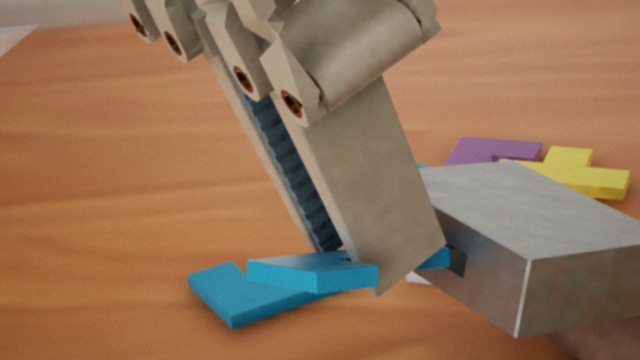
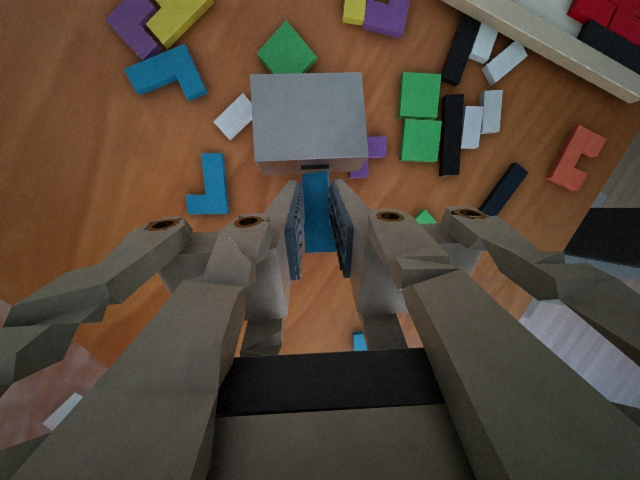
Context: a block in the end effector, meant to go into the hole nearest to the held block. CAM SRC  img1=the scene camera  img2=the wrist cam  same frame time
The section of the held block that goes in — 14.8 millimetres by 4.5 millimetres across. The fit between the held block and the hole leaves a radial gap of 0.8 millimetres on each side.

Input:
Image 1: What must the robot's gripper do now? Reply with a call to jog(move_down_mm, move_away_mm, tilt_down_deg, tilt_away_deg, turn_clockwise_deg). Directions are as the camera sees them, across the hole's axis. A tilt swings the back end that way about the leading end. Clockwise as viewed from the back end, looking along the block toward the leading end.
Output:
jog(0.3, -0.1, 1, -1, 17)
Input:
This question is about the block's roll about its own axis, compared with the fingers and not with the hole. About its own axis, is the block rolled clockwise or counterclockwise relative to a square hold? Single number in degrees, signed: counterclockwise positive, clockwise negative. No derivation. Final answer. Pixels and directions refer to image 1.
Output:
16
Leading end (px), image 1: [430, 254]
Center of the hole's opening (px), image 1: [443, 253]
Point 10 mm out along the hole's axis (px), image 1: [410, 258]
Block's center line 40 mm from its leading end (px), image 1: [282, 270]
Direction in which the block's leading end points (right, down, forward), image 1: [0.85, -0.06, 0.52]
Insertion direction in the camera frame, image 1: [0.84, -0.07, 0.54]
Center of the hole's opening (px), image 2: [315, 167]
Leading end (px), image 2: [315, 173]
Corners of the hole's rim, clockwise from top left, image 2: [300, 165], [329, 164], [328, 168], [301, 169]
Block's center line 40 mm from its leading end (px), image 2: [318, 243]
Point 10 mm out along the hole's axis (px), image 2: [316, 184]
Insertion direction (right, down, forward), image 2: [-0.07, -1.00, 0.04]
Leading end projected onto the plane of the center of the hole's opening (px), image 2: [314, 166]
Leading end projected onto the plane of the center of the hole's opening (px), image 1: [443, 252]
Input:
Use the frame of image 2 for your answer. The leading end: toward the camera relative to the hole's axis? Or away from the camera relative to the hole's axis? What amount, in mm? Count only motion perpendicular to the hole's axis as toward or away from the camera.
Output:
Toward, 0.2 mm
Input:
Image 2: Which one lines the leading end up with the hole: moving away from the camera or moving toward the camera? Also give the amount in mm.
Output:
Away, 0.2 mm
